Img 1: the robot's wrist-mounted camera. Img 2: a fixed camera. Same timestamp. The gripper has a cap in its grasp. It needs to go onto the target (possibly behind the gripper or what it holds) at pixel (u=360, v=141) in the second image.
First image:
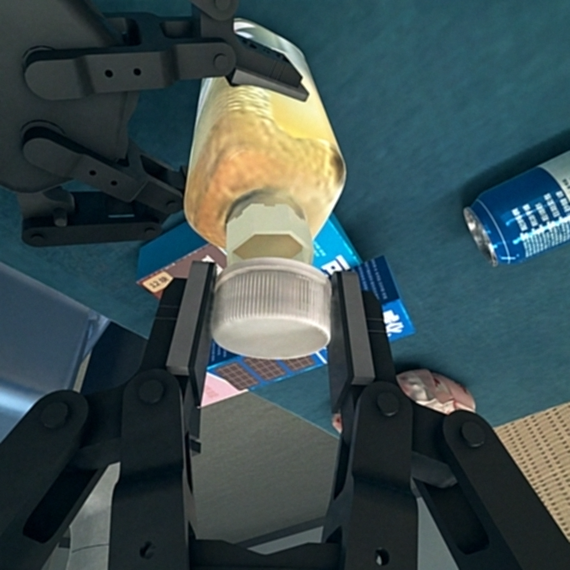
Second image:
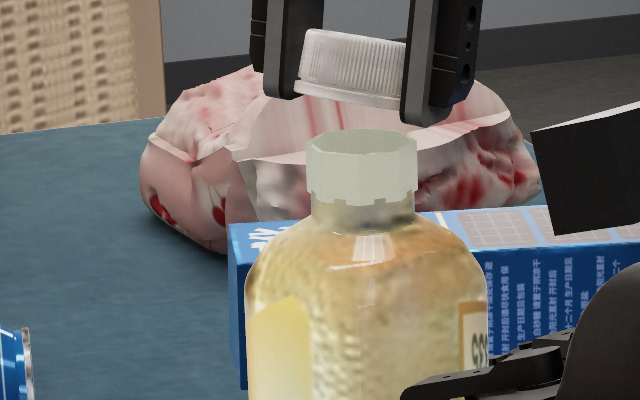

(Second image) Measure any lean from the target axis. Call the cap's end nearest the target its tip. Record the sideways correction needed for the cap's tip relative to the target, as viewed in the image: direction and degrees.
Right, 12°
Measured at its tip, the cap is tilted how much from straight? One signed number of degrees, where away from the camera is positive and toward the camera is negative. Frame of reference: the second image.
-11°
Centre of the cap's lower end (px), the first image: [273, 288]
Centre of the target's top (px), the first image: [270, 264]
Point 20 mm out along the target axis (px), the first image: [275, 309]
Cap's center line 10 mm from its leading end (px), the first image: [271, 316]
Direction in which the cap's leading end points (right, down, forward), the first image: [0.02, -0.87, 0.49]
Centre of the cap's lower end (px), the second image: [358, 101]
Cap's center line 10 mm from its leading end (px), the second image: [364, 66]
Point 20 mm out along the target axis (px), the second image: [357, 71]
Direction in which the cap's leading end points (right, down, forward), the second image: [-0.16, 0.98, 0.09]
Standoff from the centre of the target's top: 11.5 mm
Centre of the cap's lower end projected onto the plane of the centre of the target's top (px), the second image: [359, 141]
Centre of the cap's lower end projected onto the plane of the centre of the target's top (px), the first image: [270, 263]
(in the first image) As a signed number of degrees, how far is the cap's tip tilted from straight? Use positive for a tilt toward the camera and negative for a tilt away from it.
+14°
